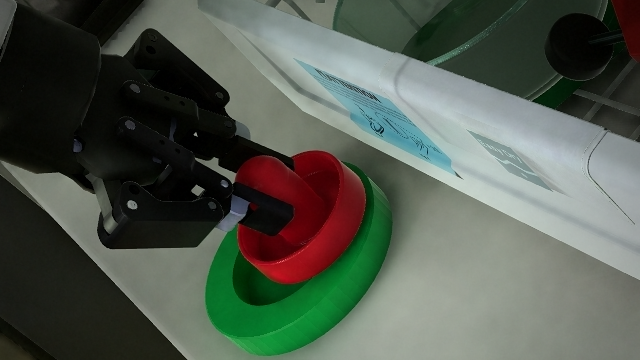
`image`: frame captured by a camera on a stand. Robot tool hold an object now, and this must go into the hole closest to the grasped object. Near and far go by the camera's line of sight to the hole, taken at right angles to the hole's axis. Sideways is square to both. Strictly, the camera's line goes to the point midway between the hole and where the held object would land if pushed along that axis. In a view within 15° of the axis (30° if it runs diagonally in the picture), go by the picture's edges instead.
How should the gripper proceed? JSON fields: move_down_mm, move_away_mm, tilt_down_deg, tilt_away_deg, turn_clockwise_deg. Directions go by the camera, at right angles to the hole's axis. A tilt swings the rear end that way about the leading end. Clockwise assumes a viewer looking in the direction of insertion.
{"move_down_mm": 18.1, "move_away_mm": 9.2, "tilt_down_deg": -2, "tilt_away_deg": 3, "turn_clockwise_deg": 0}
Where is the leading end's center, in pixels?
x=311, y=225
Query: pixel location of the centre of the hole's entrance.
x=286, y=246
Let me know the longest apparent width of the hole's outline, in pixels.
139
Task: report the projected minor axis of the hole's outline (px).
77
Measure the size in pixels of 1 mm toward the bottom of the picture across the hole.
1.8
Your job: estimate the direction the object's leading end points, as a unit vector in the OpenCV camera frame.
[0.60, 0.53, 0.60]
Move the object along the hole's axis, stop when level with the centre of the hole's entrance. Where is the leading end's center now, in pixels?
x=315, y=228
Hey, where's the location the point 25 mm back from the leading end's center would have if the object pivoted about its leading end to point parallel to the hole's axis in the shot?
x=283, y=199
